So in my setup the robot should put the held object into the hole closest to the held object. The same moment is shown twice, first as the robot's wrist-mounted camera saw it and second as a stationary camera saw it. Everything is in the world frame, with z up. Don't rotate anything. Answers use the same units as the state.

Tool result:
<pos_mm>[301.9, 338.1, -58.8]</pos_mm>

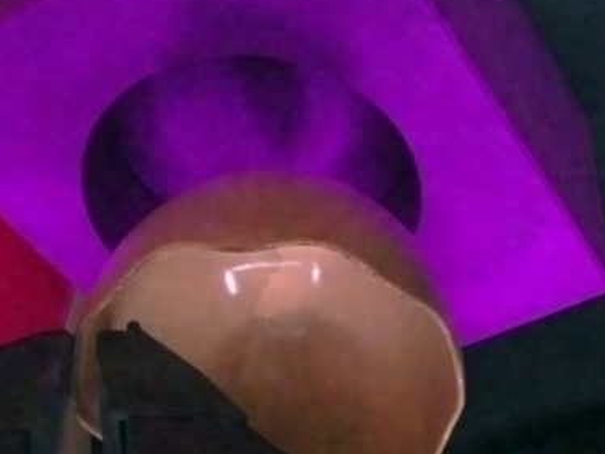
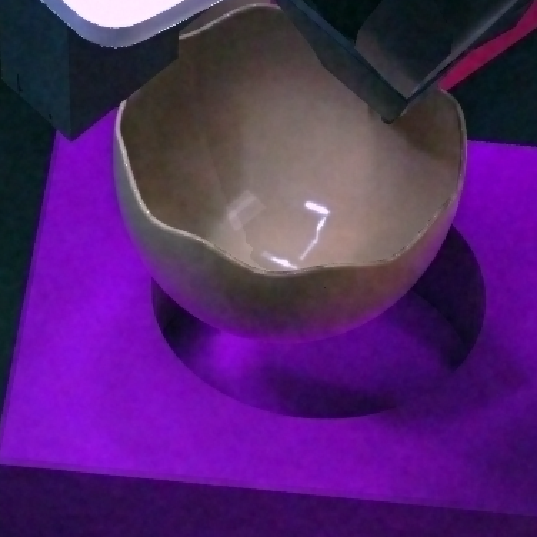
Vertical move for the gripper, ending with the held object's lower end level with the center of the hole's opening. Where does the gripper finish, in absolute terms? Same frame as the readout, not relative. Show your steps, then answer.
Now at [301.9, 338.1, -58.8]
Move by [0.0, 0.0, -2.2]
x: 301.9 + 0.0 = 301.9
y: 338.1 + 0.0 = 338.1
z: -58.8 - 2.2 = -61.0
So: [301.9, 338.1, -61.0]
